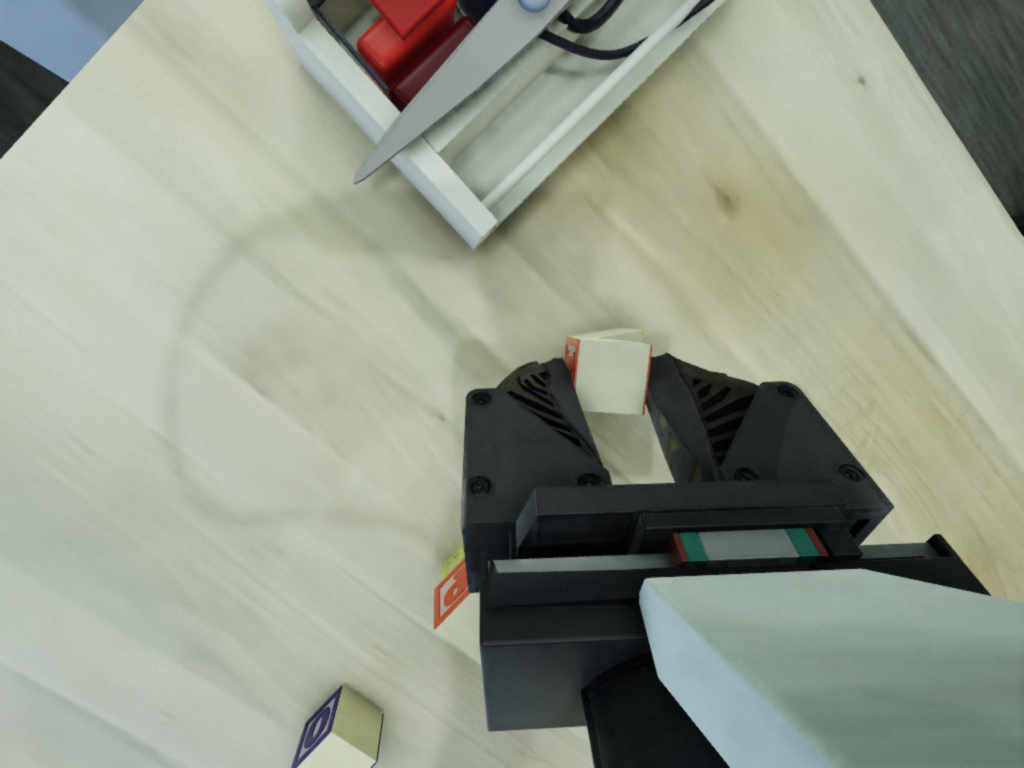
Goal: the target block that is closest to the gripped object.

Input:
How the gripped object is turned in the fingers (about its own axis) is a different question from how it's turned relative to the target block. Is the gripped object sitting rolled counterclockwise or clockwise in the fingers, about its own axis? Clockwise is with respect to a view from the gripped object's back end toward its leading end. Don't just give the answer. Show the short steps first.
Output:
Across its leading end, its midline runs from (592, 400) to (598, 338)
Square in the fingers, that would run from (595, 400) to (595, 338)
So it's rolled about 5° clockwise
Answer: clockwise
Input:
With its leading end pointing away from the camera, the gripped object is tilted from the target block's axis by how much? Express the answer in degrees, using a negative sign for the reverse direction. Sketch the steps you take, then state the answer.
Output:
Leading end at (595, 369)
20 mm back along its center line: (606, 375)
If it were straight, that would be at (611, 375)
The difference has a component of 4.7 px towards the camera
At about 2.24 px/mm, that's 4.7 / 2.24 = 2.1 mm
Its back end leans asin(2.1 / 20) = 6° that way, so its leading end points away from the camera
Answer: 6
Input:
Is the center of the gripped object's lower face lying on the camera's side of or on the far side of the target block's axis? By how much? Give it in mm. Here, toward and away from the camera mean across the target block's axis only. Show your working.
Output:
Leading end at (595, 369), target block at (616, 365)
Gap along the axis ≈ 2.8 mm
Pushed straight on, it lands at (593, 368)
Its miss has a component of 20.9 px towards the camera
Scale that way ≈ 2.01 px/mm
Offset = 20.9 / 2.01 = 10.4 mm
Answer: camera's side, 10.4 mm
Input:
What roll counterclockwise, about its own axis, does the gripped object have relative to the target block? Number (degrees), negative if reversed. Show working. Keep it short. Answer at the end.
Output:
Across its leading end, its midline runs from (592, 400) to (598, 338)
Matched to the target block, that would run from (599, 400) to (591, 338)
So it's rolled about 13° clockwise
Answer: -13
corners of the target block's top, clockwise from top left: (582, 339), (644, 329), (650, 389), (589, 400)
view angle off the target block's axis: 23 deg
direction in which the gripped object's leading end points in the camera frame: [-0.05, -0.14, 0.99]
